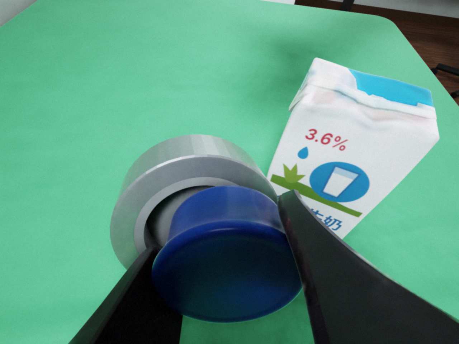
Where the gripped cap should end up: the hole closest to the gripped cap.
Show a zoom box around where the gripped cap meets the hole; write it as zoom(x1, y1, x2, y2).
zoom(100, 74, 370, 344)
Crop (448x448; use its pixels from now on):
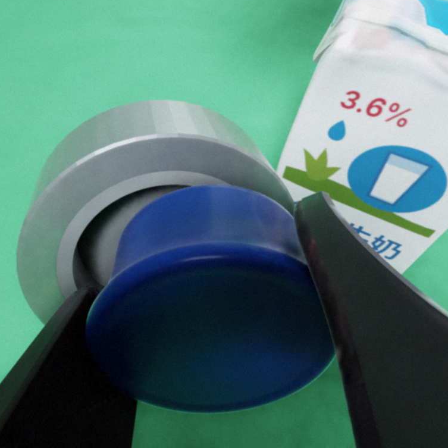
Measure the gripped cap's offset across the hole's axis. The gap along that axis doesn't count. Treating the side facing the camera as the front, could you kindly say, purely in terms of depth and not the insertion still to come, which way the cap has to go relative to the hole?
Toward the back
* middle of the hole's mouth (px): (167, 264)
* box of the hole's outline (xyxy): [73, 185, 255, 331]
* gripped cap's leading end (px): (211, 258)
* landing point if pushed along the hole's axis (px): (205, 239)
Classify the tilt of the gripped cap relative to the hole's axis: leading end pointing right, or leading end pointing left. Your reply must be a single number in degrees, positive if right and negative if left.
10.0
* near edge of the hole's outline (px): (147, 187)
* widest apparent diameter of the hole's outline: 185 px
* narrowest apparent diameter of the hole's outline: 143 px
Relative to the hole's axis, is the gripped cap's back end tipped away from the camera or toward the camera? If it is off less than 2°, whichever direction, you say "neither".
away
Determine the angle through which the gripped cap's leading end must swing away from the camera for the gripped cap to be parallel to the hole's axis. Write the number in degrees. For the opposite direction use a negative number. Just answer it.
4.8
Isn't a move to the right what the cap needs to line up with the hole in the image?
No
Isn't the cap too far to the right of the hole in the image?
Yes
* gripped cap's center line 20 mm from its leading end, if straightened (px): (232, 324)
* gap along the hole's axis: 7 mm
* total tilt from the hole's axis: 11.1°
